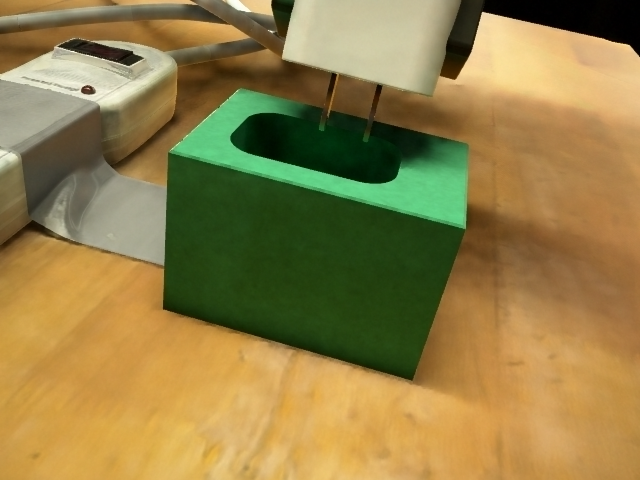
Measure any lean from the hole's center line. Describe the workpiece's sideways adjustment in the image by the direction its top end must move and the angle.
Left, 3.1°
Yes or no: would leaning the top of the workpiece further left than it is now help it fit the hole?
yes
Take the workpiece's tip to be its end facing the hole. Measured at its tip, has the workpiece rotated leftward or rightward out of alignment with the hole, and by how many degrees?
Leftward, 3.1°
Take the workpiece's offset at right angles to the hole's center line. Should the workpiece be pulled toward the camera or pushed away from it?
pulled
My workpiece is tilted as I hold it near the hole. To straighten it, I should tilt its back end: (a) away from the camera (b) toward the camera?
b
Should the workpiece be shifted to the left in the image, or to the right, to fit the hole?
It should be shifted to the left.
